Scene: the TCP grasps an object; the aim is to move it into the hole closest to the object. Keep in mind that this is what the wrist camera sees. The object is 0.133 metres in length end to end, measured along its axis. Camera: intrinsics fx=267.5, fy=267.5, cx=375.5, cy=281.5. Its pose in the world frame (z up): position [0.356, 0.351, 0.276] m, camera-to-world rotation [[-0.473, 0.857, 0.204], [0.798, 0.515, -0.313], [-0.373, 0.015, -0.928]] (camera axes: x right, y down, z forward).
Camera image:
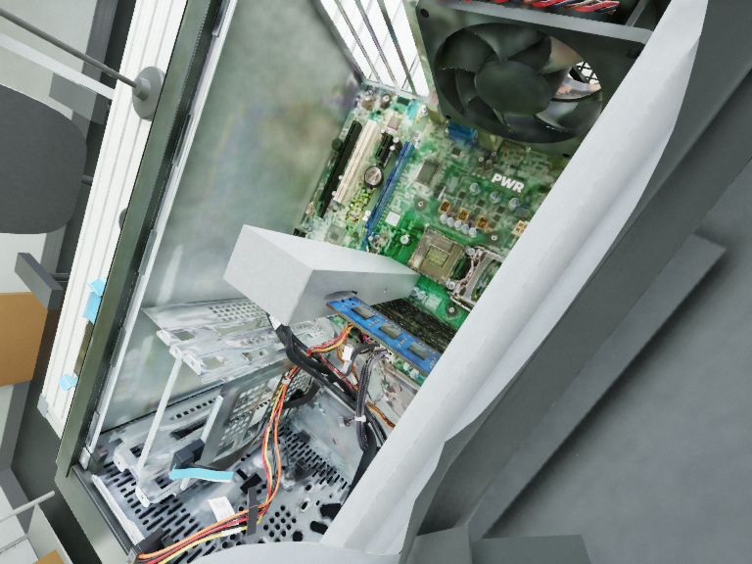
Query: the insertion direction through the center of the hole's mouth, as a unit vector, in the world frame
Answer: [0.03, -1.00, 0.00]
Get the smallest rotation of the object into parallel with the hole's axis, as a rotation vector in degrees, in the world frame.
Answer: [2, 0, 2]
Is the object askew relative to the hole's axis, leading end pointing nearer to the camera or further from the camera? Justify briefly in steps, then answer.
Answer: If it were straight, the object would be seen about 68° from end-on
It's seen about 70° from end-on
Its rear end leans 70 - 68 = 2° further from the camera, so its leading end points nearer to the camera
=> nearer
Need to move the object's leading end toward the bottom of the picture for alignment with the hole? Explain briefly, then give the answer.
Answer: Leading end at [342, 300], hole at [342, 295]
Gap along the axis ≈ 1.5 mm
Pushed straight in, it lands at [340, 298]
Its miss has a component of 4.3 px toward the bottom of the picture
Scale that way ≈ 2.09 px/mm
Offset = 4.3 / 2.09 = 2.1 mm
=> no
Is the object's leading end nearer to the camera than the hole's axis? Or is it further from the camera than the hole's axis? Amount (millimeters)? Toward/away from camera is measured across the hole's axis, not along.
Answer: 0.1 mm nearer
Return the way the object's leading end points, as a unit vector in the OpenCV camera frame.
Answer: [-0.81, -0.52, 0.27]
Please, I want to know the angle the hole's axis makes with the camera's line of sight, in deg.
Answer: 67
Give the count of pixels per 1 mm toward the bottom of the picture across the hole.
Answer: 2.1
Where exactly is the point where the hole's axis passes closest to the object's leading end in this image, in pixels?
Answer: [344, 296]
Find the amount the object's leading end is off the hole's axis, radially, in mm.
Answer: 2.1
